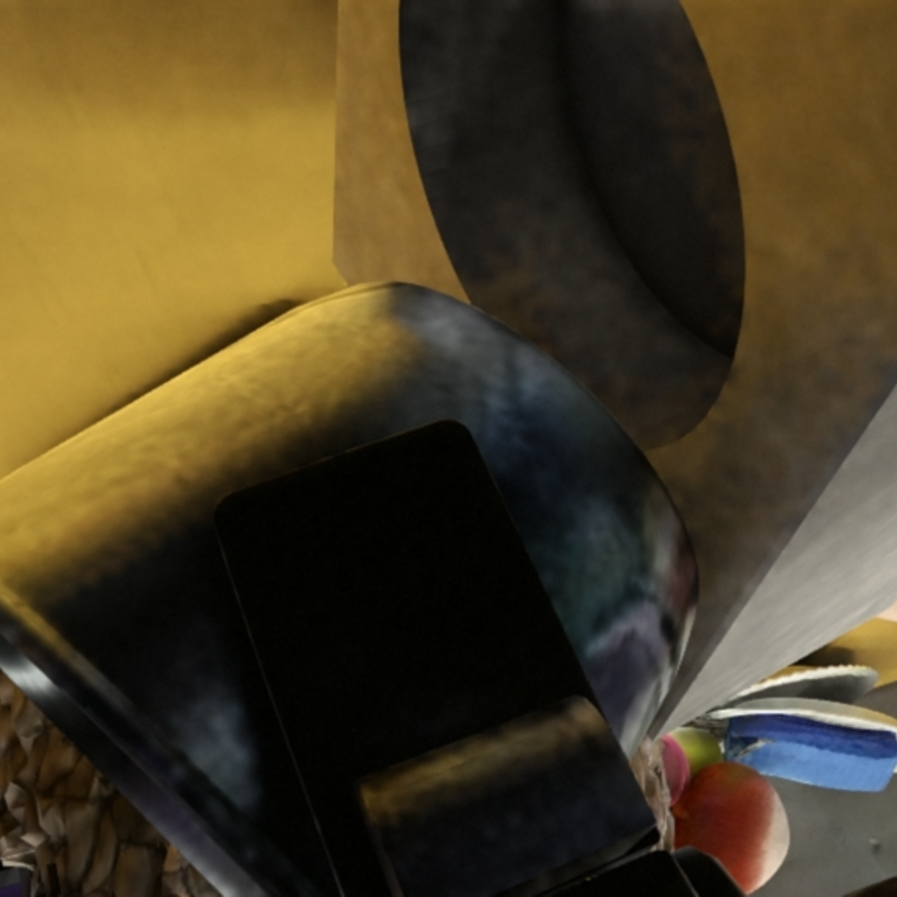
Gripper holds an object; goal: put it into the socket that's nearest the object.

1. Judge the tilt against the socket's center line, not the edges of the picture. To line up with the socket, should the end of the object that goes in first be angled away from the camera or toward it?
toward

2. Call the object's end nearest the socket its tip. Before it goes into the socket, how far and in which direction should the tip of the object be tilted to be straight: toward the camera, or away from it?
6° toward the camera

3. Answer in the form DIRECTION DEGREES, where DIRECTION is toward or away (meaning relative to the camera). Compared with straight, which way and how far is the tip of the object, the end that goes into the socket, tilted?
away 6

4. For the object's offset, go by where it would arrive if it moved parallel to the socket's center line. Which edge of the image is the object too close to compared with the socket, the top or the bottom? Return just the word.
bottom

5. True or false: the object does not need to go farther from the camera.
True

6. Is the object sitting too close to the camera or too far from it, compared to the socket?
Too far

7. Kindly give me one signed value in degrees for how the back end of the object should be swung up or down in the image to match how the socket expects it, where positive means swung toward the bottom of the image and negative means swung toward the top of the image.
-19°

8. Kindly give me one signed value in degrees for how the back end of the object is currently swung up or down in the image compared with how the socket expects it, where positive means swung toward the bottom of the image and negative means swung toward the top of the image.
+19°

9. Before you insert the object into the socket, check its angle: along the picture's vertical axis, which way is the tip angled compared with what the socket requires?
Up
